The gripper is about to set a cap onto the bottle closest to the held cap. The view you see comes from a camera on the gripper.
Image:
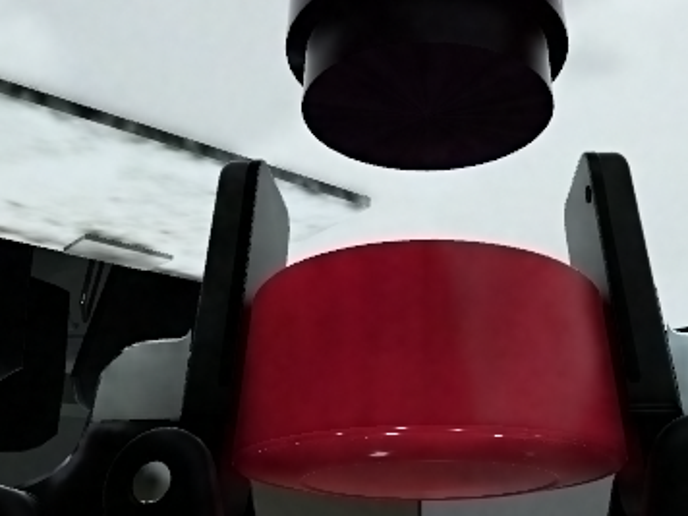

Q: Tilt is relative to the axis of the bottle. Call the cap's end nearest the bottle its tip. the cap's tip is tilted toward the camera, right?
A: no
